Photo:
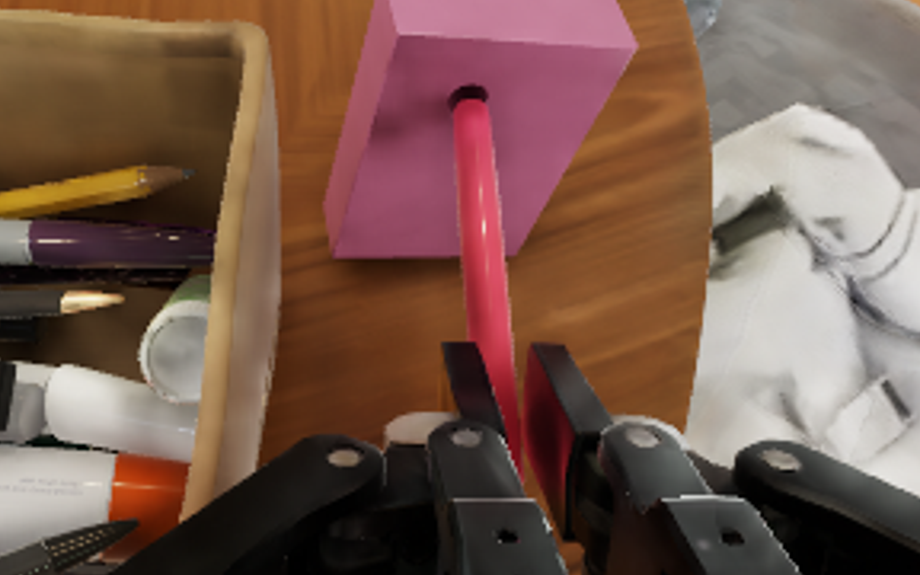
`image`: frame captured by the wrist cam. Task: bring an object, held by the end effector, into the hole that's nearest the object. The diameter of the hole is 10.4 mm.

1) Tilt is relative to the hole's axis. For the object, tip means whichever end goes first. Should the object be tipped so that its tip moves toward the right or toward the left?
Its tip should move toward the left.
